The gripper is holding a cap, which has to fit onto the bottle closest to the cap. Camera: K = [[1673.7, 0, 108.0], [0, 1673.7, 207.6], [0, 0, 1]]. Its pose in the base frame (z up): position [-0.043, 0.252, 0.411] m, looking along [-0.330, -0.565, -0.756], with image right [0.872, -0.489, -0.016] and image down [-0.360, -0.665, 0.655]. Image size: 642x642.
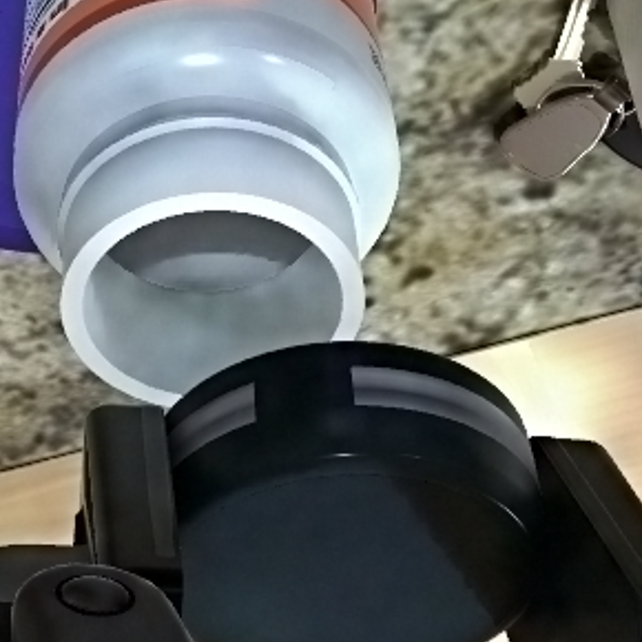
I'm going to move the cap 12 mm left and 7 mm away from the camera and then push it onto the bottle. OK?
No. Tilt the cap's rear end 3 deg towards the camera, pivoting on its leading end. Then make that move, and push it straight on.
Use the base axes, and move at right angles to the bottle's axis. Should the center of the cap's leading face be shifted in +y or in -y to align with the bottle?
-y
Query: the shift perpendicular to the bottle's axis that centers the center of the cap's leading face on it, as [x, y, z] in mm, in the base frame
[-13.9, -1.8, 0.0]
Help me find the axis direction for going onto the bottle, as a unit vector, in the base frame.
[0.00, 0.00, -1.00]
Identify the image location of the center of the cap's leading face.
(335, 465)
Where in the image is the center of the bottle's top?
(212, 308)
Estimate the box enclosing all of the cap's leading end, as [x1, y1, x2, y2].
[144, 338, 527, 573]
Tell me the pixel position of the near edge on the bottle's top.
(200, 192)
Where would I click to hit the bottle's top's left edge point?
(60, 319)
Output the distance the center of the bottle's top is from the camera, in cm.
20.0 cm
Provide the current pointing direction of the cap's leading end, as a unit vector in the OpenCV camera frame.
[0.02, -0.69, 0.72]
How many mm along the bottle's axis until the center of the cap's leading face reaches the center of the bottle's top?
31 mm
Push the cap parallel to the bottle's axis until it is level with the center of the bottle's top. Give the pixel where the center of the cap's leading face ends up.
(312, 257)
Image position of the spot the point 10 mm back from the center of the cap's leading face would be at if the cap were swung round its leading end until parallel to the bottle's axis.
(344, 544)
